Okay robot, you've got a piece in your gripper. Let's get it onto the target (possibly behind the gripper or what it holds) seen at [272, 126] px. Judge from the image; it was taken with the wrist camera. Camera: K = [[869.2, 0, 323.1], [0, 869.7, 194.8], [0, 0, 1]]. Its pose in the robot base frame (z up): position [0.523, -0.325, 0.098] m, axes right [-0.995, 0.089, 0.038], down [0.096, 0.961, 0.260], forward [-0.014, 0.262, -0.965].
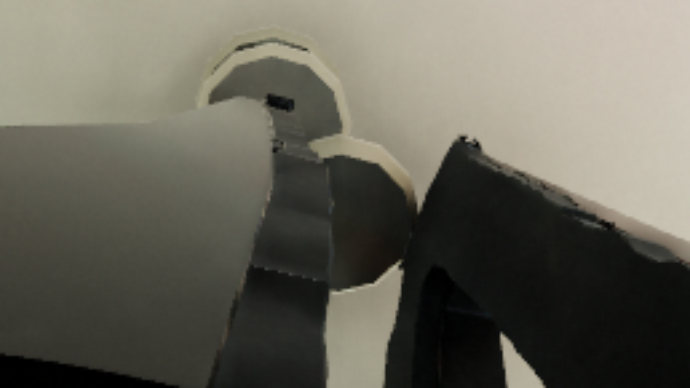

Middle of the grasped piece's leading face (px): [336, 208]
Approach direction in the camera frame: [-0.04, -0.26, 0.96]
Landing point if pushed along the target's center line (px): [335, 202]
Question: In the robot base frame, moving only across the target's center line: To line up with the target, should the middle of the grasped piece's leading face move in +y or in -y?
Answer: -y
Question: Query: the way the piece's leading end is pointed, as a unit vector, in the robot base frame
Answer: [0.00, -0.08, -1.00]
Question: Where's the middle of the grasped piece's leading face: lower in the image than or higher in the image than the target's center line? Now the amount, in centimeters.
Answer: Lower, 0.82 cm
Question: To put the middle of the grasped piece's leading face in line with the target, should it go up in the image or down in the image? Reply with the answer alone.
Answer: Up
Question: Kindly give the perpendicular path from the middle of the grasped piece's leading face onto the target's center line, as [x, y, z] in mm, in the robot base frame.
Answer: [5.7, -8.7, 0.0]
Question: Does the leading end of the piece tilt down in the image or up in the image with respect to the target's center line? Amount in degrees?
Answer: Up, 4 degrees
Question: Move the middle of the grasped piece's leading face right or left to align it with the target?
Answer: Left
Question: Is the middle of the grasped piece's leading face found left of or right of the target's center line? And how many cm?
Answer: Right, 0.65 cm
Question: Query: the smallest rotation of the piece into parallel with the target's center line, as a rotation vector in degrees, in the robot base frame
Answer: [4, 0, 0]
